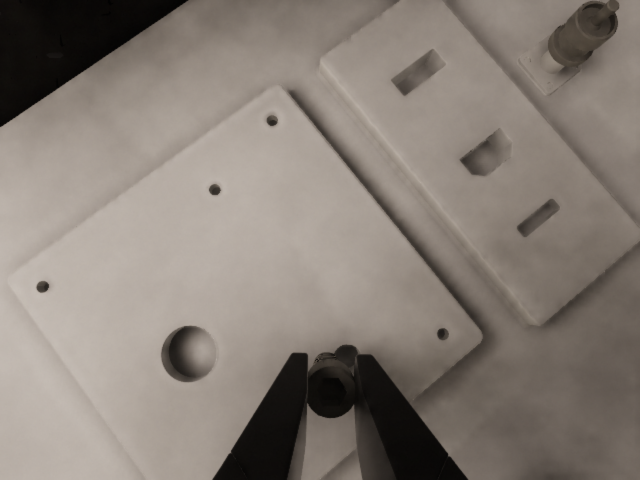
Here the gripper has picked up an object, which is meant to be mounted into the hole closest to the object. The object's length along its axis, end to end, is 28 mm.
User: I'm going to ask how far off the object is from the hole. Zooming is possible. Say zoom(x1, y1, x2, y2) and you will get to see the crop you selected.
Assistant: zoom(280, 310, 400, 430)
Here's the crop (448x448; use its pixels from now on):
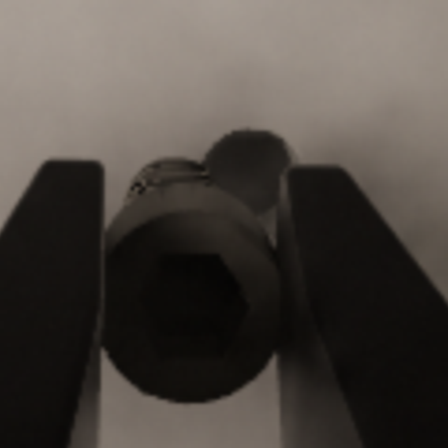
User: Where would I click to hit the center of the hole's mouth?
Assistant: (252, 183)
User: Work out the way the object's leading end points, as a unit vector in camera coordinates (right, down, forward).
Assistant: [-0.03, 0.05, 1.00]
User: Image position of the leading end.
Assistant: (172, 205)
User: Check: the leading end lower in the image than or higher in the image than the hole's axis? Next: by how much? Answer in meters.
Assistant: lower, 0.001 m
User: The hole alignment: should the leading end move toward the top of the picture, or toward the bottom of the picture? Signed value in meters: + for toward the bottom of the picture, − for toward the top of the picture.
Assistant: -0.001
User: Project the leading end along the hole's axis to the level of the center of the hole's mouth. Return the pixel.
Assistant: (171, 199)
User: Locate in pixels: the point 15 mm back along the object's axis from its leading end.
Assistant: (181, 253)
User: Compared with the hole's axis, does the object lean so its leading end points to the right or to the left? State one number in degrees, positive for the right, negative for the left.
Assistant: 0
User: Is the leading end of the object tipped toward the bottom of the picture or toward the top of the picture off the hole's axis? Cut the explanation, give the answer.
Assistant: up
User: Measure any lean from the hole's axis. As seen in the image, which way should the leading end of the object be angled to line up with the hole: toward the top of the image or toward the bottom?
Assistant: bottom
